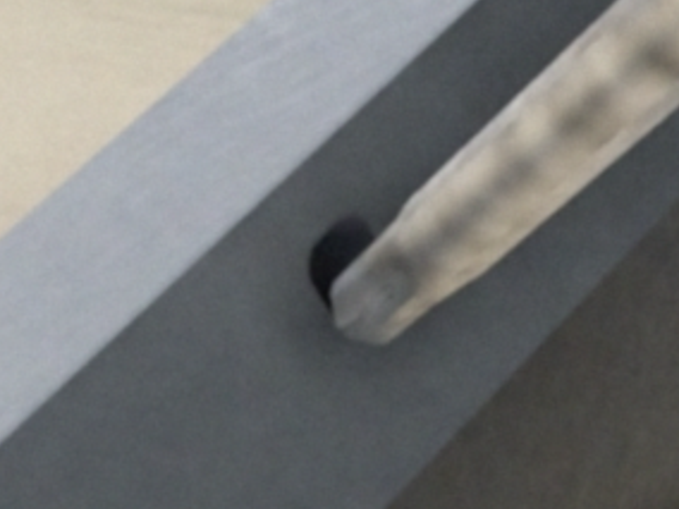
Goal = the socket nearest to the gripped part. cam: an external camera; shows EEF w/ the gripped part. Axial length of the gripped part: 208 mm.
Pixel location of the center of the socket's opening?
(350, 271)

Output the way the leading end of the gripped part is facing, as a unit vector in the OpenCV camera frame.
[-0.21, 0.27, 0.94]

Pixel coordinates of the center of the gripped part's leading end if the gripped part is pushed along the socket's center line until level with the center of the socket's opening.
(314, 332)

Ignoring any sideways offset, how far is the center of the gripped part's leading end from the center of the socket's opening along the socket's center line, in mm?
2.7 mm

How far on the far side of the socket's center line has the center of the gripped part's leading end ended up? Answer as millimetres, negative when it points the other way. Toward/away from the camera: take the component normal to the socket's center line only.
-3.9

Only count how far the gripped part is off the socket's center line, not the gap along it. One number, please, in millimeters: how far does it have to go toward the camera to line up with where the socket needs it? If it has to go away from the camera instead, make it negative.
-3.9 mm

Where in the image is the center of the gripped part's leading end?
(346, 326)

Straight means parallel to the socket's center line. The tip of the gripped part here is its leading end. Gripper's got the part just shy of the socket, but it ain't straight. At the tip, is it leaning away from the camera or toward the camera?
Away

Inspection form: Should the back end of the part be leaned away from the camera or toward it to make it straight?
The back end should be leaned 19° away from the camera.

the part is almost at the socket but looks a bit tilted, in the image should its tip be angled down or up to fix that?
its tip should be angled up.

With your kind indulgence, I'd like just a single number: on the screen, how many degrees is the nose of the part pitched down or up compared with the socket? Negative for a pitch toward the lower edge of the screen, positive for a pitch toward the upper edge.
-15°

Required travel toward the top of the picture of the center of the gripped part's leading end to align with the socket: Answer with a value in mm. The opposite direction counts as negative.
3.3

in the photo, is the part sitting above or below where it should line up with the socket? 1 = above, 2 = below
2

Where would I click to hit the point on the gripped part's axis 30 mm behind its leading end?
(561, 132)
